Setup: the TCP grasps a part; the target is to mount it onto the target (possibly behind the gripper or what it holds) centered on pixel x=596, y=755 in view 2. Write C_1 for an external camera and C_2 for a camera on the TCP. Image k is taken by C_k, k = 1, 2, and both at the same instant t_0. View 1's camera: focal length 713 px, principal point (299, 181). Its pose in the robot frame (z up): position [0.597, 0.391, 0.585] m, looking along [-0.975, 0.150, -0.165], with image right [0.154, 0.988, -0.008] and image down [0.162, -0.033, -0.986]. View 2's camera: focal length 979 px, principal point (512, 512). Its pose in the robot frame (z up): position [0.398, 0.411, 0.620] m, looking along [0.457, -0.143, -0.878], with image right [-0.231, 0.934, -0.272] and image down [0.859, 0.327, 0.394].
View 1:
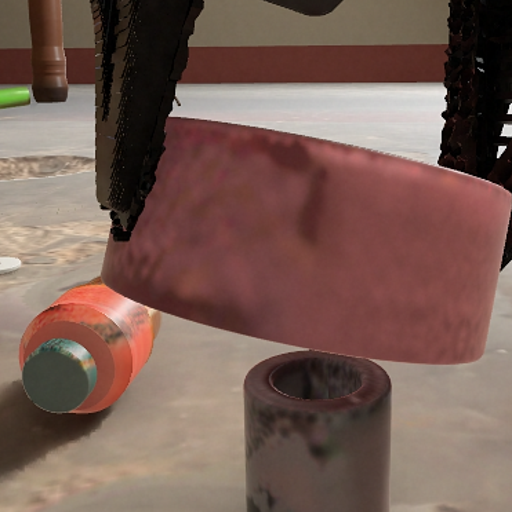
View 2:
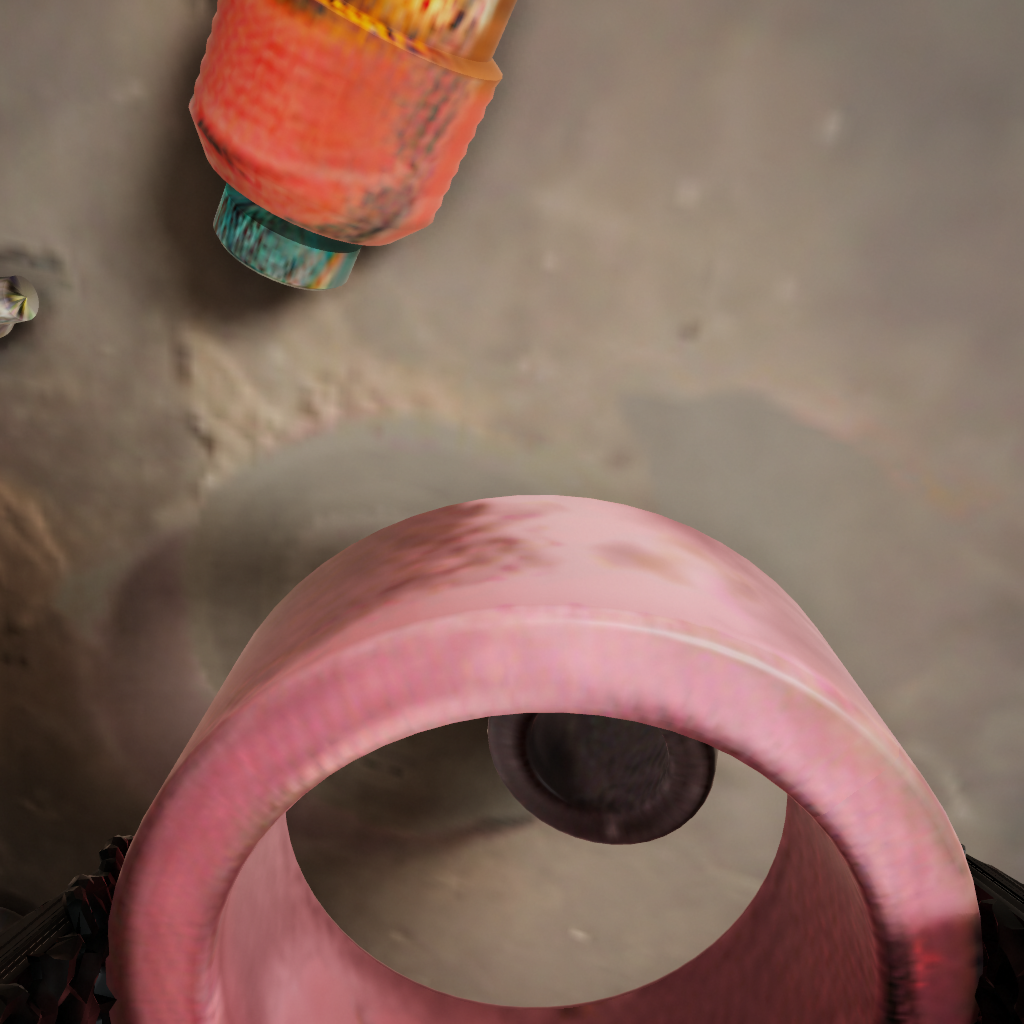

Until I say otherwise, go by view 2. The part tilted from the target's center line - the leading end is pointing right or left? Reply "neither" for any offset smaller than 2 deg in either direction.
left
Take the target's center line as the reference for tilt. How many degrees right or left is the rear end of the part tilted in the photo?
14° right.
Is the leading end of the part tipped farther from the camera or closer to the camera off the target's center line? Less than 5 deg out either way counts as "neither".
farther
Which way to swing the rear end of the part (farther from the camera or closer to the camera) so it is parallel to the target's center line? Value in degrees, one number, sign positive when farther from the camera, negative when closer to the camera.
10
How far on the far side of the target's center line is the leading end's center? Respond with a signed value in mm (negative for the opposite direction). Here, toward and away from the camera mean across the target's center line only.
-1
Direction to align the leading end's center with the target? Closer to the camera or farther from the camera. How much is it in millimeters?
farther, 1 mm
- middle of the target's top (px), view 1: (317, 377)
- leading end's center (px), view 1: (291, 312)
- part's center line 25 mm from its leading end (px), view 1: (317, 180)
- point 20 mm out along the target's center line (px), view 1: (316, 274)
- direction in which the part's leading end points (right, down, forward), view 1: [-0.20, 0.98, -0.05]
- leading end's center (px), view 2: (535, 803)
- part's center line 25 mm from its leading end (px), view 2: (542, 979)
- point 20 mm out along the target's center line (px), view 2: (557, 876)
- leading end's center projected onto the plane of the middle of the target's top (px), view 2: (562, 733)
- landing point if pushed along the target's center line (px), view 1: (291, 376)
